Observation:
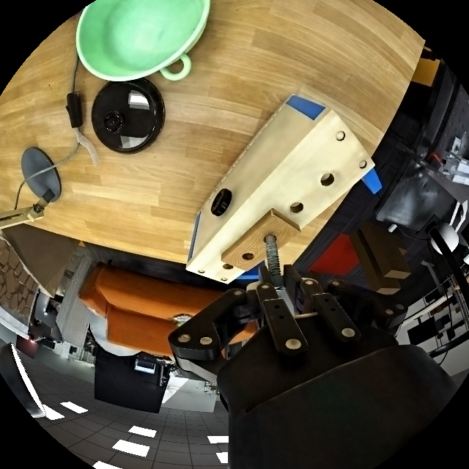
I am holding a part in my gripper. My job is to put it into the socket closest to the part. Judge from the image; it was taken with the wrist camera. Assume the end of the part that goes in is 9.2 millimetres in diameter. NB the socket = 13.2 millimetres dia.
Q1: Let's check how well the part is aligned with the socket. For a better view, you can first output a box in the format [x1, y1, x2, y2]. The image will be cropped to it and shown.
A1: [210, 200, 310, 300]
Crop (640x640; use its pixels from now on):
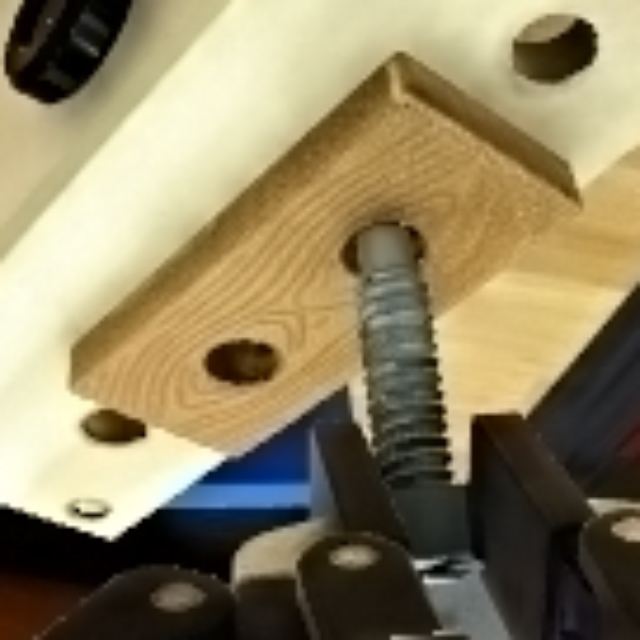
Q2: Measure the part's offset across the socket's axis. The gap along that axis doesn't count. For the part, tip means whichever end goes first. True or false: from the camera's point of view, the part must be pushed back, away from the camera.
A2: True
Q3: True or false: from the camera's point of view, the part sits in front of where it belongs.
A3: True
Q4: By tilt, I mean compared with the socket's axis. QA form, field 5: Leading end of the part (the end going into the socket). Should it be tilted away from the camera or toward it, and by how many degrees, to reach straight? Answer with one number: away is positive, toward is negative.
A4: 13°
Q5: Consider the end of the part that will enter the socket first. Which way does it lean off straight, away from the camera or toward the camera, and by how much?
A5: Toward the camera, 13°
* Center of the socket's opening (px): [384, 252]
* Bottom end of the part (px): [383, 235]
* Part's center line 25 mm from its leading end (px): [403, 388]
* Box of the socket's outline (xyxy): [342, 224, 425, 279]
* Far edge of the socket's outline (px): [388, 278]
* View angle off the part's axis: 62°
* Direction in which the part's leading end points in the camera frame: [-0.03, -0.87, 0.50]
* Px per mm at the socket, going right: 6.3
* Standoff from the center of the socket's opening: 2.5 mm
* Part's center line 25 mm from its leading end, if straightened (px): [403, 368]
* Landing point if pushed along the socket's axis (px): [381, 224]
